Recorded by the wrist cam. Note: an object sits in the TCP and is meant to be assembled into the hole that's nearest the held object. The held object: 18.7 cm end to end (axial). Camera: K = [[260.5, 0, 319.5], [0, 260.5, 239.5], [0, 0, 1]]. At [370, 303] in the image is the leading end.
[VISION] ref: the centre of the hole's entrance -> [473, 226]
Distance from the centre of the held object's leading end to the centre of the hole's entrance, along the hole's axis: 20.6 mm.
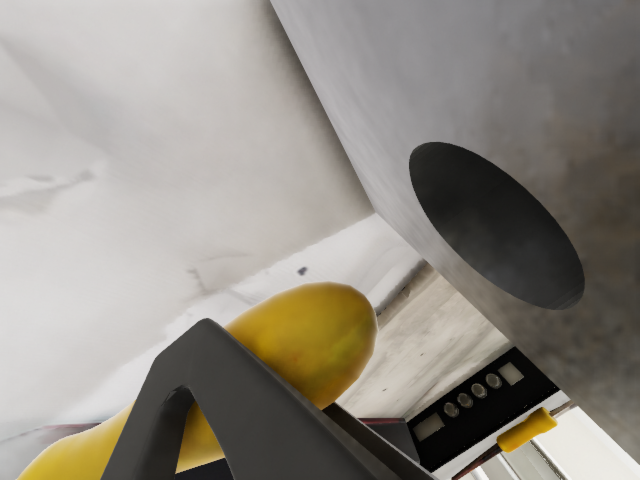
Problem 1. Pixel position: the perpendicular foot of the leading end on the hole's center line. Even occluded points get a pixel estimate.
[364, 306]

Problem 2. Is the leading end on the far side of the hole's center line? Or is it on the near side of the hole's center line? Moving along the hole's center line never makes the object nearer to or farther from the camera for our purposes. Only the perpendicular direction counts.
Far side

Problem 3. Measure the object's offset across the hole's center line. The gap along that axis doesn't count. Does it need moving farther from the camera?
No.

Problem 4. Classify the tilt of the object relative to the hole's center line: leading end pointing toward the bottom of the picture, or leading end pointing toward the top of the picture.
Down

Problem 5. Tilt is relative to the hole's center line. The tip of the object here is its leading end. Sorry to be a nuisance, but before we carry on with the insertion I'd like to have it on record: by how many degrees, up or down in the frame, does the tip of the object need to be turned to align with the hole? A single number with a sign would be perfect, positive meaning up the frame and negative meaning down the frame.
+5°

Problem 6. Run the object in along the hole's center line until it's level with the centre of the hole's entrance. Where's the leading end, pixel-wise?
[444, 250]

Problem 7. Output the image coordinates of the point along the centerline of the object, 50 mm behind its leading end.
[197, 407]

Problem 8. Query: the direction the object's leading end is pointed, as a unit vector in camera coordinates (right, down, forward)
[0.84, -0.53, -0.08]
